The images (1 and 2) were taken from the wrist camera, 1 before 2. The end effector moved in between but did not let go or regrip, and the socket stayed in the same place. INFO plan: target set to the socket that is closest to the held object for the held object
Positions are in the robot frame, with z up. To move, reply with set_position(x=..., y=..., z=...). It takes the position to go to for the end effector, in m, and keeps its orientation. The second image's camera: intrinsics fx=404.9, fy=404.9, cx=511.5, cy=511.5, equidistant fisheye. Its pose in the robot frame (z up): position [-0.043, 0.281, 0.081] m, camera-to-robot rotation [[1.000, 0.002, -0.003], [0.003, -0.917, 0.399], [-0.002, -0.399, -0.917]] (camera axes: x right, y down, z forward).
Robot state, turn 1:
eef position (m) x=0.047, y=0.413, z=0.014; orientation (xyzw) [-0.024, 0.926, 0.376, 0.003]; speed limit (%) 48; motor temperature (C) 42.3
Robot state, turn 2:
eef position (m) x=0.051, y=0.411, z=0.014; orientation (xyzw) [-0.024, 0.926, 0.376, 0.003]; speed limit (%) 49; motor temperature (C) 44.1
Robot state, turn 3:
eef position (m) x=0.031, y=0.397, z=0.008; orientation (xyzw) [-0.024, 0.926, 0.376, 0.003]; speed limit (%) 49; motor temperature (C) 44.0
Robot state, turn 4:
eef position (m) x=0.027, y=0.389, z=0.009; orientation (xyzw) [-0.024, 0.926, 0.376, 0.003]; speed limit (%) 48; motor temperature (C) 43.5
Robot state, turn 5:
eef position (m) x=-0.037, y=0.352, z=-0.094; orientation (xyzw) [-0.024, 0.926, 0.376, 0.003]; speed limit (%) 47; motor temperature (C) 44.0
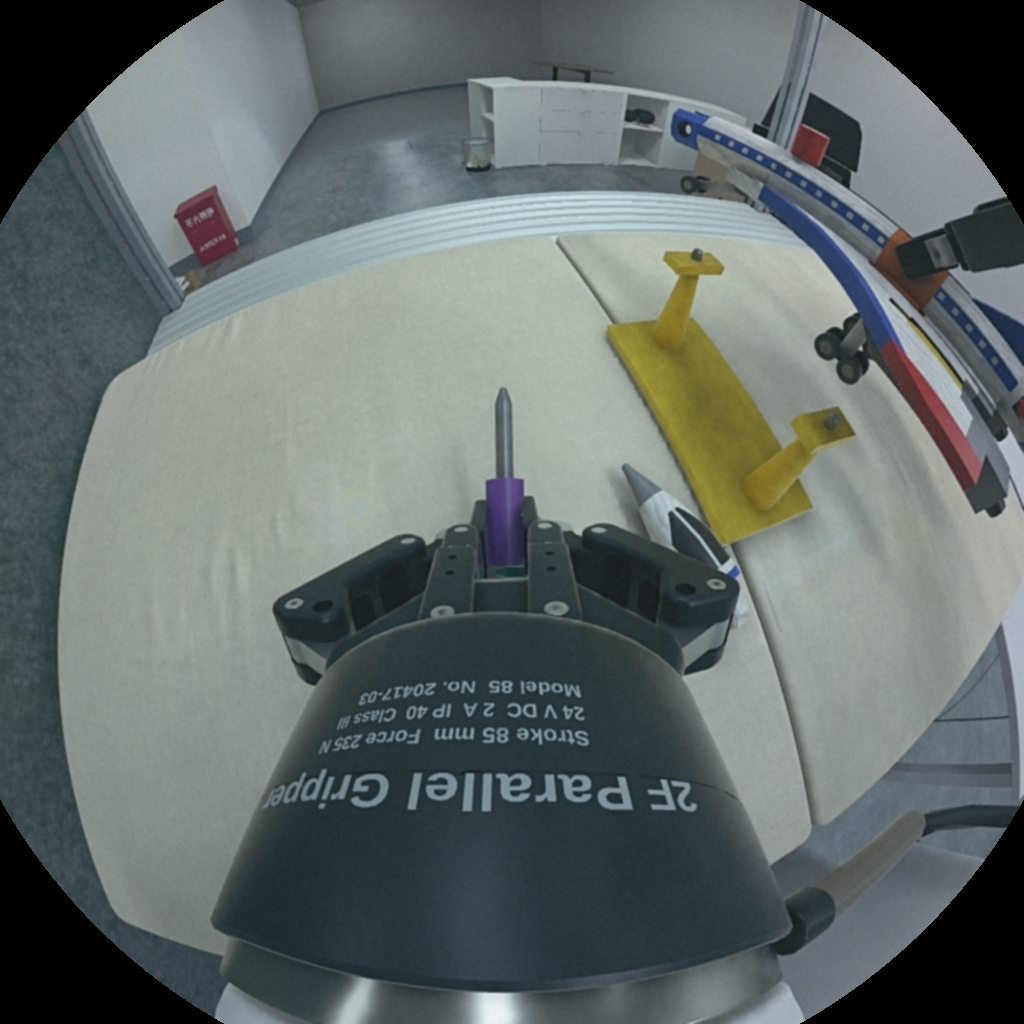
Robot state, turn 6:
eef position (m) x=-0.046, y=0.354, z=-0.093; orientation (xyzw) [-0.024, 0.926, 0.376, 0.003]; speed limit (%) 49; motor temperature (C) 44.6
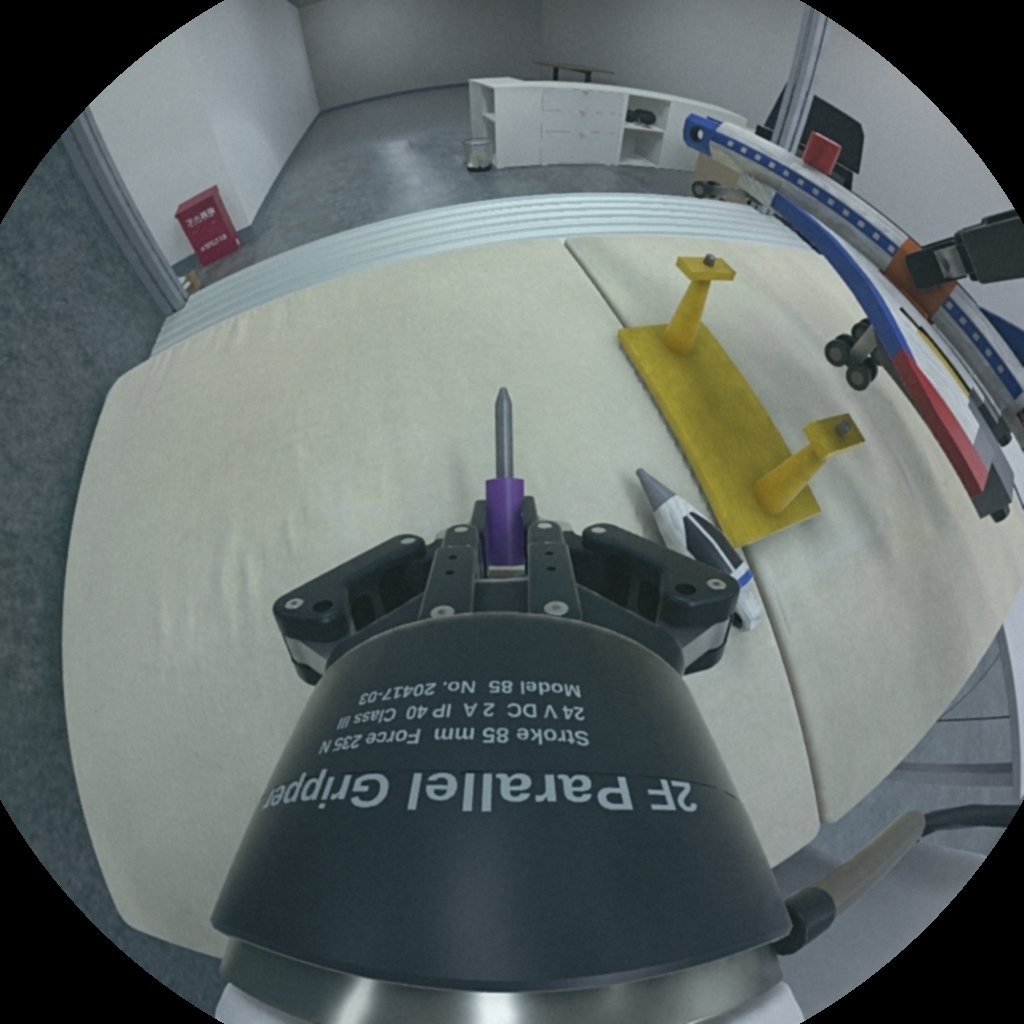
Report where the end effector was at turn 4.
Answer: x=0.027, y=0.389, z=0.009
